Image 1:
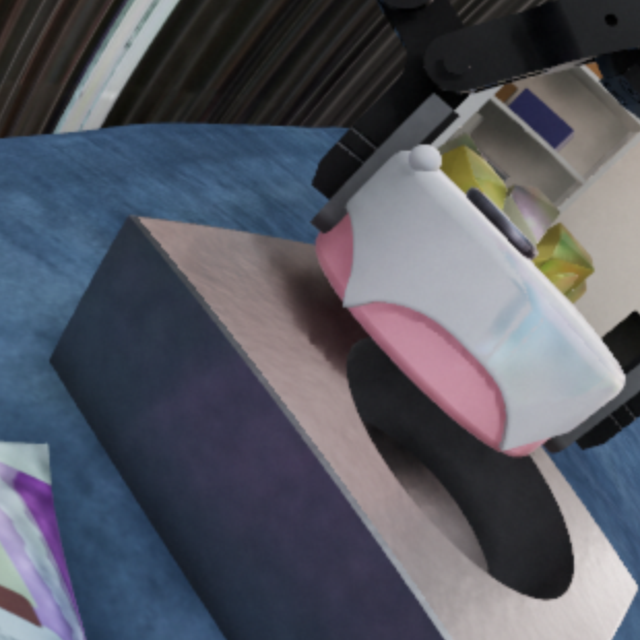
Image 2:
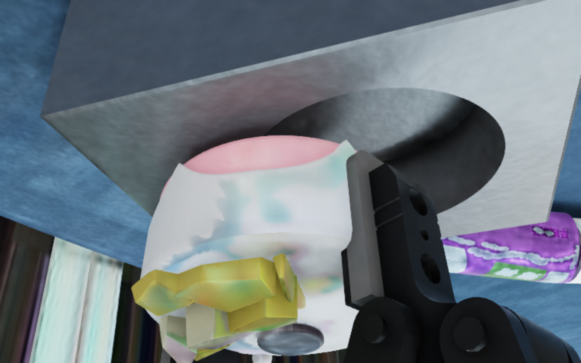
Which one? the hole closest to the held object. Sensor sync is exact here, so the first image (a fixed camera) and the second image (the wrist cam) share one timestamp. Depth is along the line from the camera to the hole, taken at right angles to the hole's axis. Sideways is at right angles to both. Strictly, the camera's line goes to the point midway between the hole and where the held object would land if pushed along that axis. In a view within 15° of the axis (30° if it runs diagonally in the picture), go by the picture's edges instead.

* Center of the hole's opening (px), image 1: [472, 457]

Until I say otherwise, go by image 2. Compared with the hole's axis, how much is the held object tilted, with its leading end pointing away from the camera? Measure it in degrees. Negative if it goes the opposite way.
5

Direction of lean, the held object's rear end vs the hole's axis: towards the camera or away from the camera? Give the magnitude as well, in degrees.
Towards, 5°
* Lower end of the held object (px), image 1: [425, 341]
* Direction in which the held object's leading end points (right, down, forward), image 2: [-0.01, -0.80, 0.60]
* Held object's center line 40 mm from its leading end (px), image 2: [282, 349]
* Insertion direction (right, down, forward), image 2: [-0.04, -0.85, 0.53]
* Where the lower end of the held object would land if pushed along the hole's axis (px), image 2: [280, 187]
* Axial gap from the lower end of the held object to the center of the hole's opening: 7.9 mm
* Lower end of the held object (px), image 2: [281, 211]
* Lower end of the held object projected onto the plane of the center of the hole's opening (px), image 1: [402, 364]
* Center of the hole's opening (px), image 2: [373, 172]

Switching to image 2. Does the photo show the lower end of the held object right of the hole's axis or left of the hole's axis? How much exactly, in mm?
Left, 26.8 mm

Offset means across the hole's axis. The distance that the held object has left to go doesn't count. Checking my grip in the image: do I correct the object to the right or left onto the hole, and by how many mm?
Right, 26.8 mm
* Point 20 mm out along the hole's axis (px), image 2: [382, 236]
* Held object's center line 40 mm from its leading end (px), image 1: [556, 224]
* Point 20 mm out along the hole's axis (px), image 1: [539, 402]

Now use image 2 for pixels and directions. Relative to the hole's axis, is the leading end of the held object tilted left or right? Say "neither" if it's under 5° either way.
neither

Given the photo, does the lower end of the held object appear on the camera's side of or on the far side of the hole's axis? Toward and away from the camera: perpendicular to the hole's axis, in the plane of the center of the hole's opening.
Far side

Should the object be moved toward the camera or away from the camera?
toward the camera
